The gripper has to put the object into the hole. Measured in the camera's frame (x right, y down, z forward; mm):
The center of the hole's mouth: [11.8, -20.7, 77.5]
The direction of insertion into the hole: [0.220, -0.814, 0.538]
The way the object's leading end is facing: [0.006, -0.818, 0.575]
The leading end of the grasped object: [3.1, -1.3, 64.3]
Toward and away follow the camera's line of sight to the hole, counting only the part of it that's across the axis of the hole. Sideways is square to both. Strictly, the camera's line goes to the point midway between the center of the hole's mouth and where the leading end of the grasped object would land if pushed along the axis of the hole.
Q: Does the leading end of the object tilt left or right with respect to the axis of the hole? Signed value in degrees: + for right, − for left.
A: -12
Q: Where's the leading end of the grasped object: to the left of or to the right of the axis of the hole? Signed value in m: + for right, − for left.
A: -0.003
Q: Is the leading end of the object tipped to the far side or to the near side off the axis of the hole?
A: Far side
